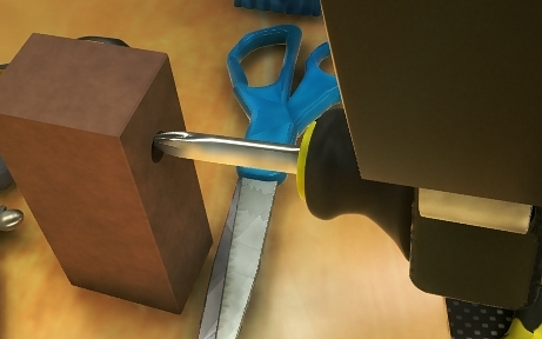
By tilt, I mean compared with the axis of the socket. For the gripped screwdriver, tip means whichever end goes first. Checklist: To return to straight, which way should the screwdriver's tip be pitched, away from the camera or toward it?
The tip should be pitched 3° toward the camera.
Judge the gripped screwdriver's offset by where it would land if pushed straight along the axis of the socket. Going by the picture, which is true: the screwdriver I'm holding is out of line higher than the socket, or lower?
higher
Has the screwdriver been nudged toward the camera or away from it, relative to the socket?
Toward it
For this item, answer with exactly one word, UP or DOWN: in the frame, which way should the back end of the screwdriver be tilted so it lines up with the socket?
DOWN
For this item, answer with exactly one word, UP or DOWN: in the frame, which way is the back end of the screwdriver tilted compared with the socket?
UP
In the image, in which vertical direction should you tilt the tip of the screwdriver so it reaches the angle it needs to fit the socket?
Up
